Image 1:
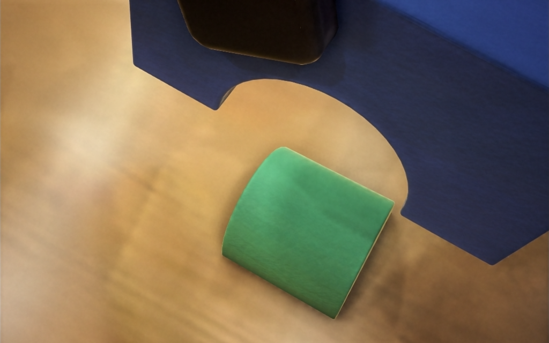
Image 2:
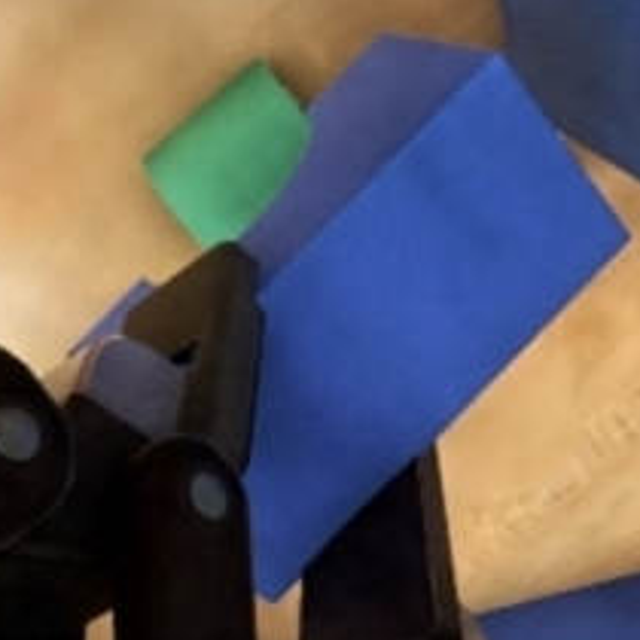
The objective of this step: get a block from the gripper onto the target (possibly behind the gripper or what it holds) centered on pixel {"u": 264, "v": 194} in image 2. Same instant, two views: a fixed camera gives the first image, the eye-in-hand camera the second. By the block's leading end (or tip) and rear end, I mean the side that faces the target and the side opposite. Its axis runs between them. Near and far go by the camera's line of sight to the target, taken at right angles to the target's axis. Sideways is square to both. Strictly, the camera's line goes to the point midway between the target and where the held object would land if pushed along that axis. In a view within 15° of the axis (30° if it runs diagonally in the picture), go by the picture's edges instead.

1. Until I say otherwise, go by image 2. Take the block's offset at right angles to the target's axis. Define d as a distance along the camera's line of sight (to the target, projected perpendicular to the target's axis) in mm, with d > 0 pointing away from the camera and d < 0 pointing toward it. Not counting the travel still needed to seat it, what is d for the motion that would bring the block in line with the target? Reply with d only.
1.9
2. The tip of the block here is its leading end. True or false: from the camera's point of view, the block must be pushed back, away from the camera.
True
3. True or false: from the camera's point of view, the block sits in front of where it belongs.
True
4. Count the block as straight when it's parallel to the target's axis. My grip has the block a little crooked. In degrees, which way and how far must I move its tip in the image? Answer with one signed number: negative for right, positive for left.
-8°
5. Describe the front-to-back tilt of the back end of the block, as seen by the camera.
Leaning toward the camera
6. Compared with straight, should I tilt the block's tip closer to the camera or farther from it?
Closer to the camera.
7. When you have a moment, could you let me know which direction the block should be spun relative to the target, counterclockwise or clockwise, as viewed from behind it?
Clockwise
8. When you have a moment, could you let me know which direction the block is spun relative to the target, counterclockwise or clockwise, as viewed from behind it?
Counterclockwise
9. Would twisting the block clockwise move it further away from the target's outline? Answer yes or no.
No
